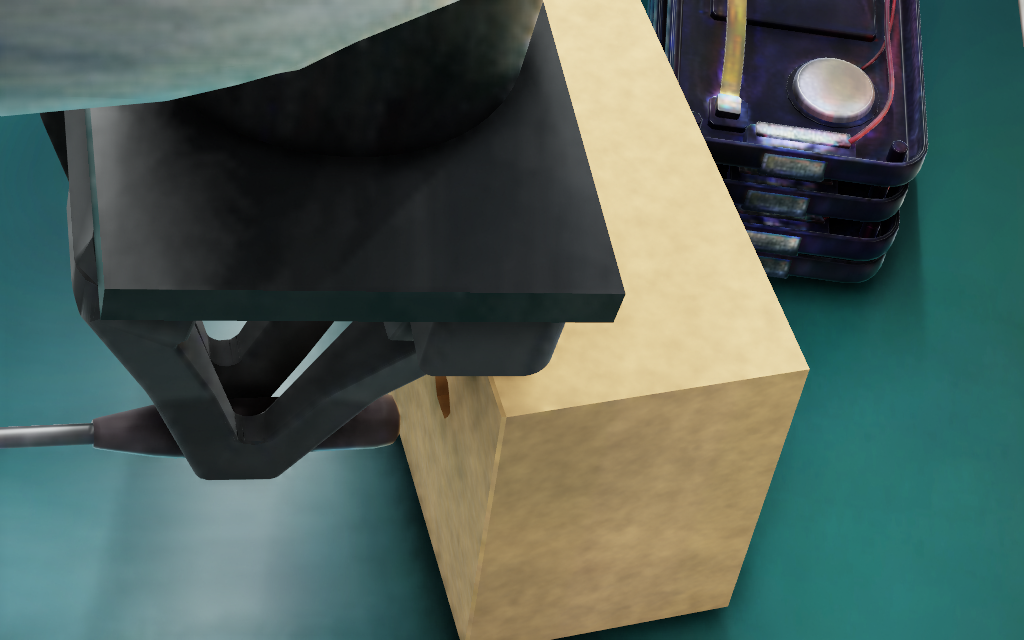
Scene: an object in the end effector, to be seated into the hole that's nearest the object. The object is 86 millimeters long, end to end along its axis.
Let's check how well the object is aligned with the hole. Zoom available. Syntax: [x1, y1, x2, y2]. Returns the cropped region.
[300, 340, 470, 510]
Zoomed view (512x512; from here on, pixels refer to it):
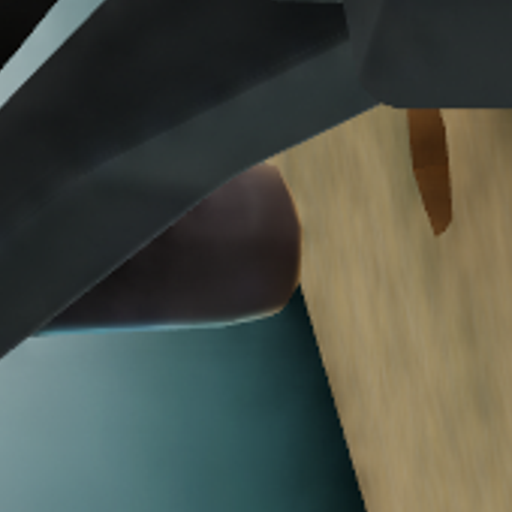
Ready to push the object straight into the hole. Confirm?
Not yet. Tilt the object's rear end 6° down in the image and 5° away from the camera, pivoting on its leading end. Move the object 4 mm up in the image and 4 mm toward the camera. Then slide it straight in.
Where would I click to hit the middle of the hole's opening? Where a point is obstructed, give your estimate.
(428,148)
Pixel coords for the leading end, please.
(289,240)
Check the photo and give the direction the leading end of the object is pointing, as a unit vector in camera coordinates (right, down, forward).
[0.95, -0.03, 0.32]
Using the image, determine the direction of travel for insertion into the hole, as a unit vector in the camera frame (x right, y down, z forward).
[0.96, -0.14, 0.25]
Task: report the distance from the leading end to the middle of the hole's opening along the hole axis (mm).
8 mm
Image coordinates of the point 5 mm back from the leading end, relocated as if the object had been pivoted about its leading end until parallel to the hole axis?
(206,253)
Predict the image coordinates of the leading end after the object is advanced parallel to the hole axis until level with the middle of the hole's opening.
(423,219)
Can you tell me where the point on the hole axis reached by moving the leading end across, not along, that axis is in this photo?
(293,169)
